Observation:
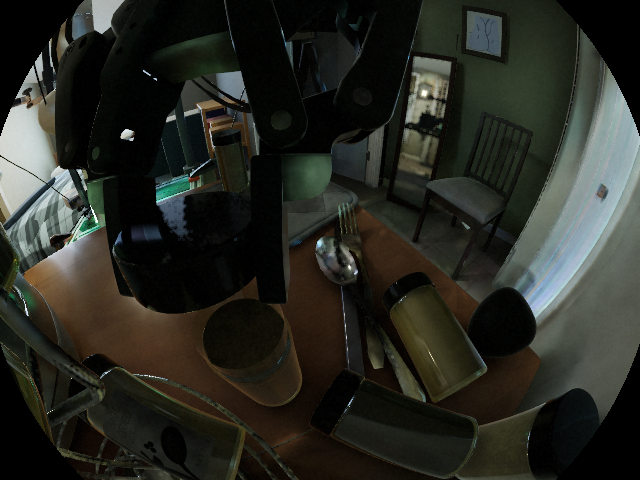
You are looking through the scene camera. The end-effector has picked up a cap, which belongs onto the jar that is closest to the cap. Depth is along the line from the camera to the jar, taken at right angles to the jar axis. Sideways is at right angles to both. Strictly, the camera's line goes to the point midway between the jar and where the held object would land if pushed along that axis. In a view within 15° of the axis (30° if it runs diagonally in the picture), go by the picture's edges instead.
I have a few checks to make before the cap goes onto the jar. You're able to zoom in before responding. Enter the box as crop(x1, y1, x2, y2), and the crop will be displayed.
crop(30, 160, 290, 420)
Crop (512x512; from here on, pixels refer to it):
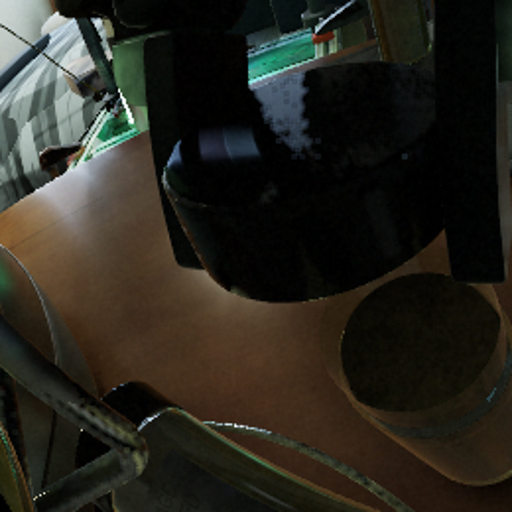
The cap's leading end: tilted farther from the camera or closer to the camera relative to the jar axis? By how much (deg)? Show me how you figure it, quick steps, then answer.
If it were straight, the cap would be seen about 51° from end-on
It's seen about 59° from end-on
Its back end leans 59 - 51 = 8° farther from the camera, so its leading end points closer to the camera
Final answer: Closer, 8°
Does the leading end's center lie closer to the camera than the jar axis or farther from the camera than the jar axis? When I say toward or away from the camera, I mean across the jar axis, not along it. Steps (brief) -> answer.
Leading end at x=325, y=195, jar at x=417, y=340
Gap along the axis ≈ 45.0 mm
Pushed straight on, it lands at x=403, y=335
Its miss has a component of 11.3 px farther from the camera
Scale that way ≈ 3.84 px/mm
Offset = 11.3 / 3.84 = 2.9 mm
Final answer: Farther
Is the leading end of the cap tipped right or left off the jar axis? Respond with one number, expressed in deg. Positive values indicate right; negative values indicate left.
-7
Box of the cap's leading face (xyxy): [199, 128, 464, 304]
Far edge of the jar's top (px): x=382, y=283
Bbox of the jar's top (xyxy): [340, 272, 499, 419]
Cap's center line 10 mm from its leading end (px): x=307, y=138
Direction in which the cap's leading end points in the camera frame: [-0.01, 0.86, 0.52]
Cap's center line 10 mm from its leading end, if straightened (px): x=301, y=145
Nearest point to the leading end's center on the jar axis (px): x=341, y=201
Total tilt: 10°
